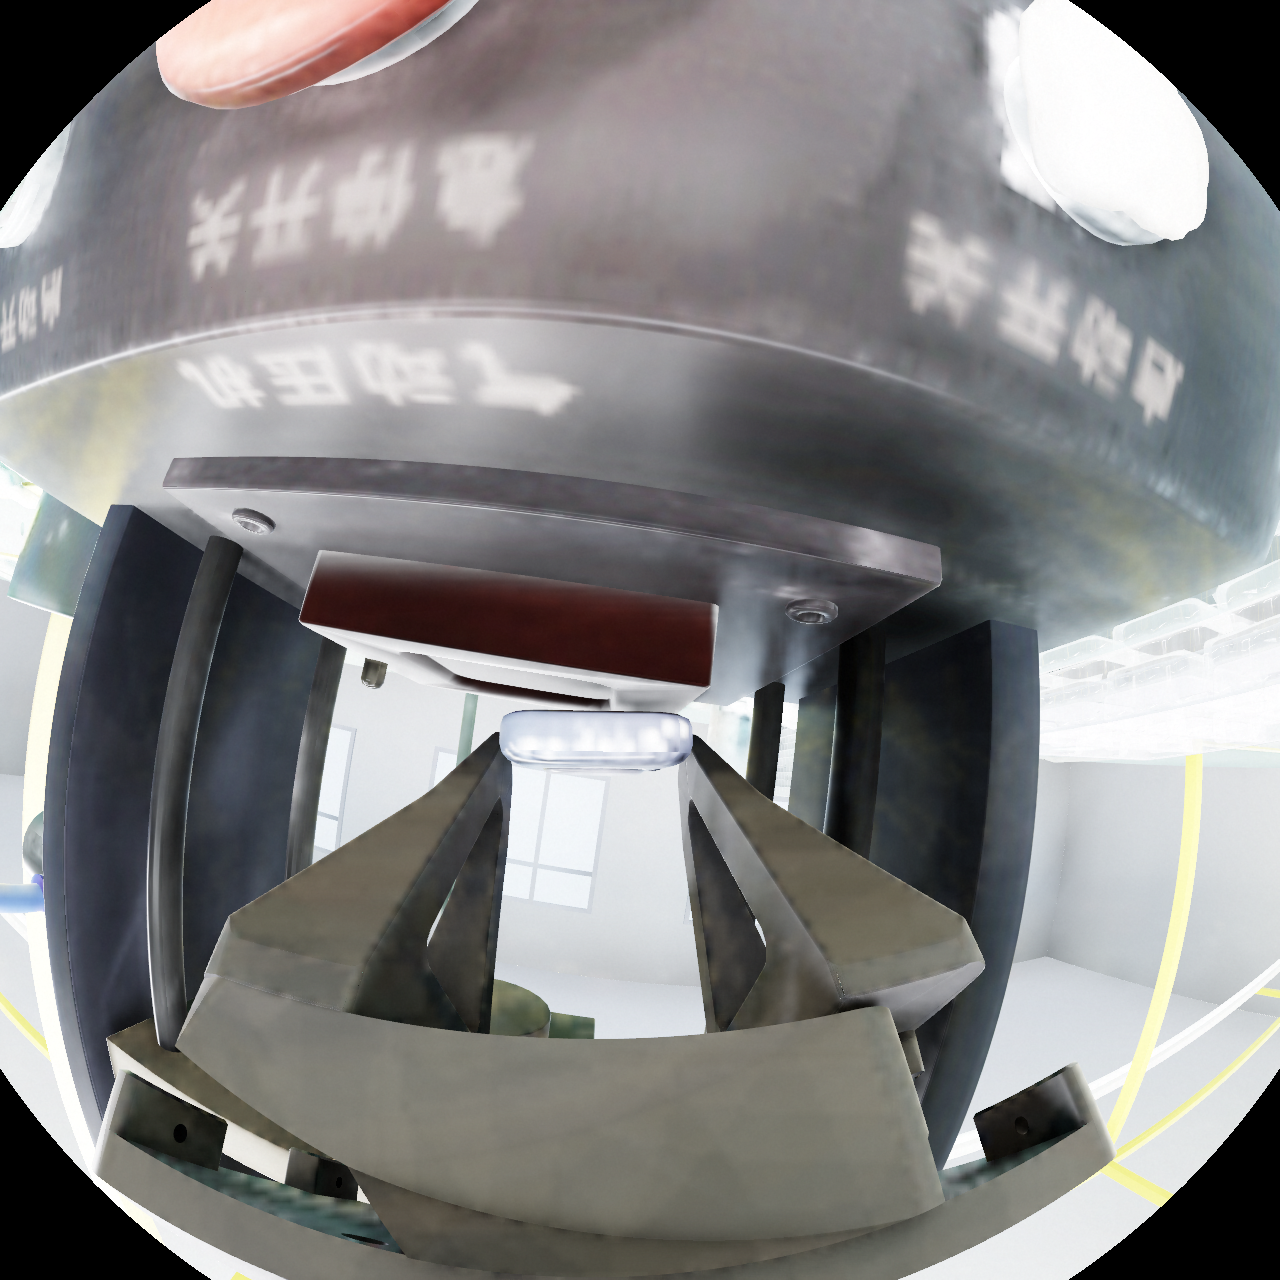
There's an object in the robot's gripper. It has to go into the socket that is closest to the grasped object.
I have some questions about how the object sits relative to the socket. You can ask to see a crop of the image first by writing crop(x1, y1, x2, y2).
crop(200, 430, 960, 1190)
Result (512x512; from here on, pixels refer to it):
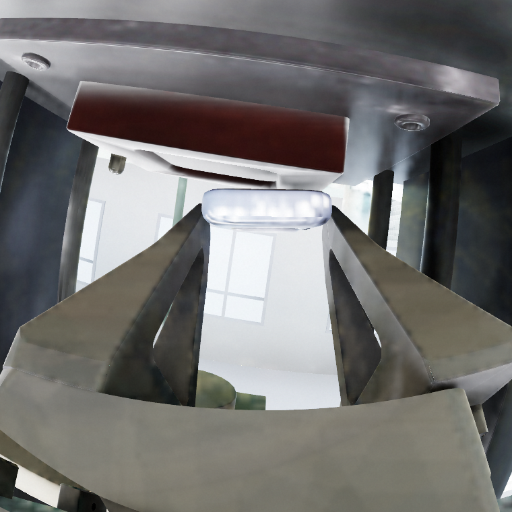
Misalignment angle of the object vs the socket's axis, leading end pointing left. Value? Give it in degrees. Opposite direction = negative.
8
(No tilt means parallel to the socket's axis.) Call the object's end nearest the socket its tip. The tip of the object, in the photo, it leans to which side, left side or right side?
left
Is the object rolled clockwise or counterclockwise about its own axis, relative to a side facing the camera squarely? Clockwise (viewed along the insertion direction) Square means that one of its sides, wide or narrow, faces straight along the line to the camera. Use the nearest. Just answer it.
Clockwise
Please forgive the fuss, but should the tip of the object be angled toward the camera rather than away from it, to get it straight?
Yes
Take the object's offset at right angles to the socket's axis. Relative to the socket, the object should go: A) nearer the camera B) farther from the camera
B
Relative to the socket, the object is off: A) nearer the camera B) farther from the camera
A
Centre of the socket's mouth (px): (214, 172)
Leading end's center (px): (265, 197)
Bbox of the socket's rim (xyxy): [125, 146, 281, 190]
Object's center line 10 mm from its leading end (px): (265, 227)
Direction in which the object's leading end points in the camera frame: [0.00, -0.96, 0.28]
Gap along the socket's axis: 6.3 mm
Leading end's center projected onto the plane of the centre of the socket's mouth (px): (268, 179)
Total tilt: 8°
